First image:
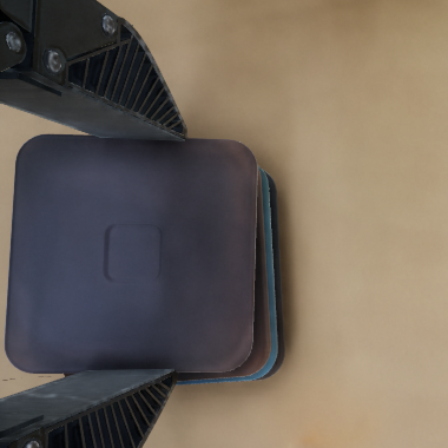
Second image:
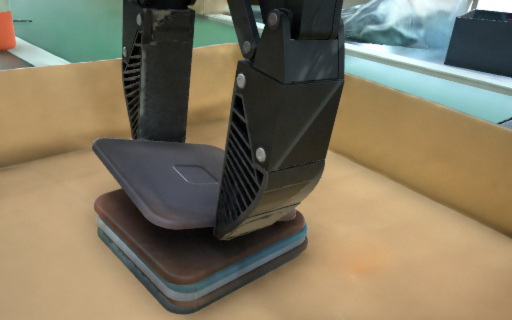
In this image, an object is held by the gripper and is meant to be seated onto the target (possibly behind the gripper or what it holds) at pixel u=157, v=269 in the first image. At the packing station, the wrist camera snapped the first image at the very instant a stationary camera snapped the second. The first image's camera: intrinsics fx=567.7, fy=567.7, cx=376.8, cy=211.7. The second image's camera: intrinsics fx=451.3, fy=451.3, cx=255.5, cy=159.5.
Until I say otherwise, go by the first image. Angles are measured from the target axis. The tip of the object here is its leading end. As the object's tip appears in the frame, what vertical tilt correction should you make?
Tip tilted down

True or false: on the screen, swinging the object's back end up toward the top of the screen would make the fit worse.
False

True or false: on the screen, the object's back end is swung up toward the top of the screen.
False

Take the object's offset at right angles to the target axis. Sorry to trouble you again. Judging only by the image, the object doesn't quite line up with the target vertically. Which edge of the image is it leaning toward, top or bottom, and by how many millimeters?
Top, 4.6 mm

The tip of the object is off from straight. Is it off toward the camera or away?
away

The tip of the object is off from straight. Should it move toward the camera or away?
toward

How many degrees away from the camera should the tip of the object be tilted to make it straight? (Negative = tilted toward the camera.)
-15°

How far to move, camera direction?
1.0 mm toward the camera.

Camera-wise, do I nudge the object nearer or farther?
nearer

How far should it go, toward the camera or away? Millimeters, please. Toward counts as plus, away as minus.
+1.0 mm

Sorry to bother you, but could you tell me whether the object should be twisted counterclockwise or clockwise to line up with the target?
Counterclockwise

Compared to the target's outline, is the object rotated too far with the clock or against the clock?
with

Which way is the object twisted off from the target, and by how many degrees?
Clockwise, 6°
